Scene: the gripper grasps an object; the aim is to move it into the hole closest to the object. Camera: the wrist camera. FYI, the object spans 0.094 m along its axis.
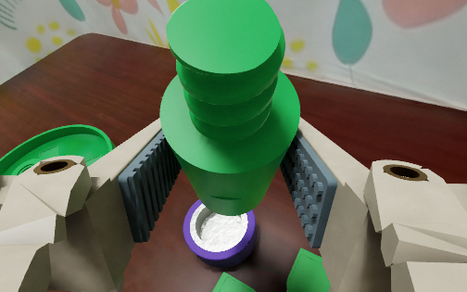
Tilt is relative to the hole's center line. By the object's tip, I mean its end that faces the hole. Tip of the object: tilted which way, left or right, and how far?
2.5° to the left
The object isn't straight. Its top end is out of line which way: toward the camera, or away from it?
toward
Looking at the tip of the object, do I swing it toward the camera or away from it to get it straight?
Toward
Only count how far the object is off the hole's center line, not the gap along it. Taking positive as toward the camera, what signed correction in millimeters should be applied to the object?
-22 mm
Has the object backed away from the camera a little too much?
No
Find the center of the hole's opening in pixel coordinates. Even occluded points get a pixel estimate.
[218, 222]
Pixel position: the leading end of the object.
[230, 179]
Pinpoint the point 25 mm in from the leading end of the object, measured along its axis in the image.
[230, 162]
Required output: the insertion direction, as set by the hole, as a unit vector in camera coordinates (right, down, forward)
[0.18, 0.55, 0.82]
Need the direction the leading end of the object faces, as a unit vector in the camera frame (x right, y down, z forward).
[0.04, 0.30, 0.95]
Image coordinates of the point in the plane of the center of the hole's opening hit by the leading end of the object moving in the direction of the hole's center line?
[246, 235]
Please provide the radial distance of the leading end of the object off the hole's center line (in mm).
29
